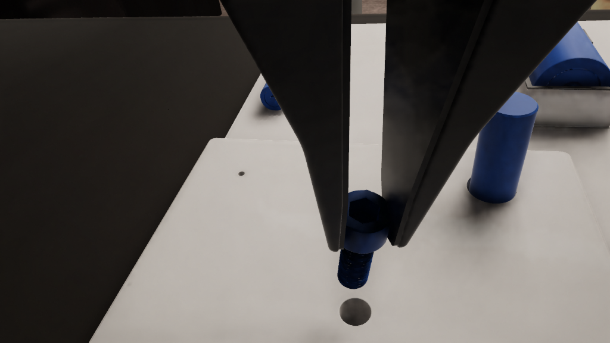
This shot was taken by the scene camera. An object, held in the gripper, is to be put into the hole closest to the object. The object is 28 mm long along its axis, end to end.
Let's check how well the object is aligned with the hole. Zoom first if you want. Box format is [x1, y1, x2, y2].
[290, 163, 470, 343]
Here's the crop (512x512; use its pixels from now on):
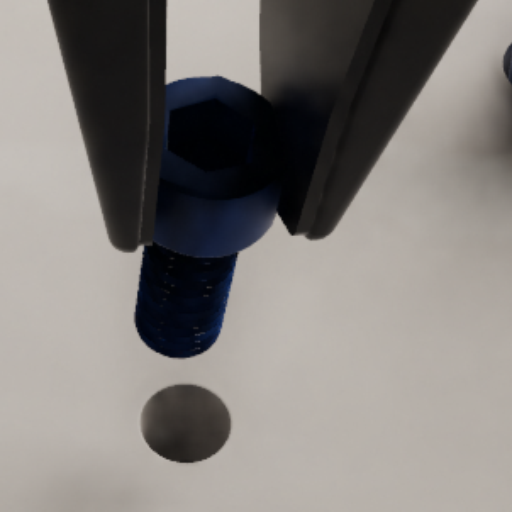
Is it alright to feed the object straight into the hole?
No. Swing the object's rear end 6.5 deg to the left and 7.2 deg further from the camera, pivoting on its lower end. Then push it straight in.
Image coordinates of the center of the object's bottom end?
x=177, y=323
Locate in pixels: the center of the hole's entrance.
x=185, y=421
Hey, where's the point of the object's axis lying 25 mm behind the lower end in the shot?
x=206, y=160
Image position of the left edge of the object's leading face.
x=133, y=321
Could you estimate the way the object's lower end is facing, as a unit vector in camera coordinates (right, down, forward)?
[-0.02, 0.69, 0.72]
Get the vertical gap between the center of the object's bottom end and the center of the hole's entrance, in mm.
15.9 mm
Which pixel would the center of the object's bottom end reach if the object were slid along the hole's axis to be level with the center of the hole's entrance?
x=181, y=421
